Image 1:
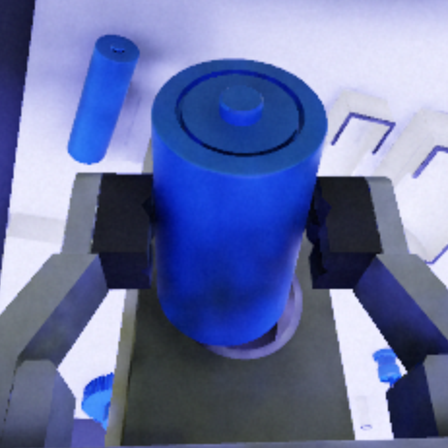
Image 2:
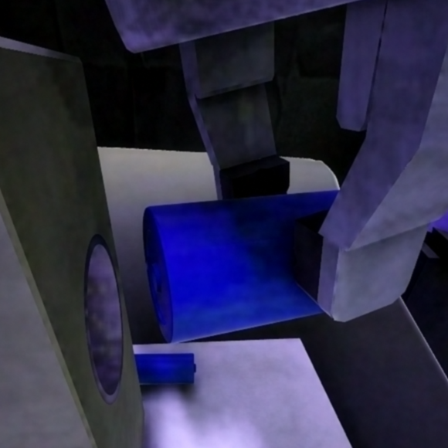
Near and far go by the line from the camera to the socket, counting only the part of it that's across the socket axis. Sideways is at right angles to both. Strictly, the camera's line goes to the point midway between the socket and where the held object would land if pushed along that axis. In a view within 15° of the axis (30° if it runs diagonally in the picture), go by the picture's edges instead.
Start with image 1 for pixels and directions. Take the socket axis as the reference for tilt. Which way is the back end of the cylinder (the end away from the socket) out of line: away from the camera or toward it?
Toward it
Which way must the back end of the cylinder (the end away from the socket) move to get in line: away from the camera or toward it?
Away from the camera
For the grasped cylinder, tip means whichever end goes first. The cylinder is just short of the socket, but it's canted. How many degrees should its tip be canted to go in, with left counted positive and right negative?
+12°
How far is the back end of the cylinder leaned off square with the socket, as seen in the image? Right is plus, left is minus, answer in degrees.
-12°
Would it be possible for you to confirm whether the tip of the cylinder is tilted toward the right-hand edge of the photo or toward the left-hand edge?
It is tilted toward the right-hand edge.
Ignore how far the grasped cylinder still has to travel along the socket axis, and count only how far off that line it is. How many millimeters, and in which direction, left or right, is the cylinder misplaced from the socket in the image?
3.0 mm, left
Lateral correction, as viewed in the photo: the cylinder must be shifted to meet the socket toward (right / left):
Right
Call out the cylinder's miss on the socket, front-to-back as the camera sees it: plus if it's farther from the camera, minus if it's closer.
-9.3 mm
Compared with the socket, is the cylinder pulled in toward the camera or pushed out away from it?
Pulled in
